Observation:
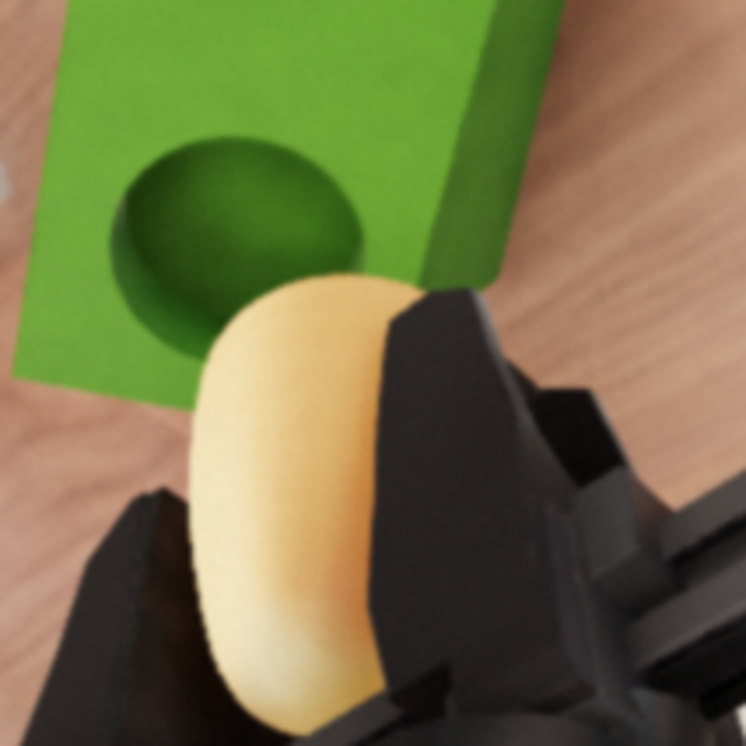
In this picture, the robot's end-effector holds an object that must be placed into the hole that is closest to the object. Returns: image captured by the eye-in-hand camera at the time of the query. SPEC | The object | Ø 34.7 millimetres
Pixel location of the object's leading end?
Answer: [358, 406]
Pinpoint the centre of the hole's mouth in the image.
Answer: [238, 255]
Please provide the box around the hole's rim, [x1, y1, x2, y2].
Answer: [109, 136, 365, 366]
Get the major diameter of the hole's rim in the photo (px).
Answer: 257 px
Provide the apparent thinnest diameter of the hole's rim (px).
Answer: 228 px
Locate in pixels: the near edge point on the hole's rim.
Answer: [247, 136]
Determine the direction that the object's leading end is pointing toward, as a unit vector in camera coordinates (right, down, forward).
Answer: [0.06, -0.48, 0.88]
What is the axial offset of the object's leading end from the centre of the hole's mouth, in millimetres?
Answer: 50 mm
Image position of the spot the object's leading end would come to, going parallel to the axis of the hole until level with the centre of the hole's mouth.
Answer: [358, 224]
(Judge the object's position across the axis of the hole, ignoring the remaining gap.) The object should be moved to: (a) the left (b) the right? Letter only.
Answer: a
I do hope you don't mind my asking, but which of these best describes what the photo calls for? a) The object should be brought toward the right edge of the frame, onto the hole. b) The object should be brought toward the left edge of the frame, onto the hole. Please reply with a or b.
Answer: b
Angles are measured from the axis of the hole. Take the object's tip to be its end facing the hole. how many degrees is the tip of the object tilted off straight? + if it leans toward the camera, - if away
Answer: +3.9°
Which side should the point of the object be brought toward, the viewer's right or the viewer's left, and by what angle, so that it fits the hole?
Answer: The viewer's left, 5.5°
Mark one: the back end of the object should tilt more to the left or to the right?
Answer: right
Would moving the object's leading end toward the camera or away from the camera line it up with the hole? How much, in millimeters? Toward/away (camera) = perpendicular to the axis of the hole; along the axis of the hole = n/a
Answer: Away, 7 mm
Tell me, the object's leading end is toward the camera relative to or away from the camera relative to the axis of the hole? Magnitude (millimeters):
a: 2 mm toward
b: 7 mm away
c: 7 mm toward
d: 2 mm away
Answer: c
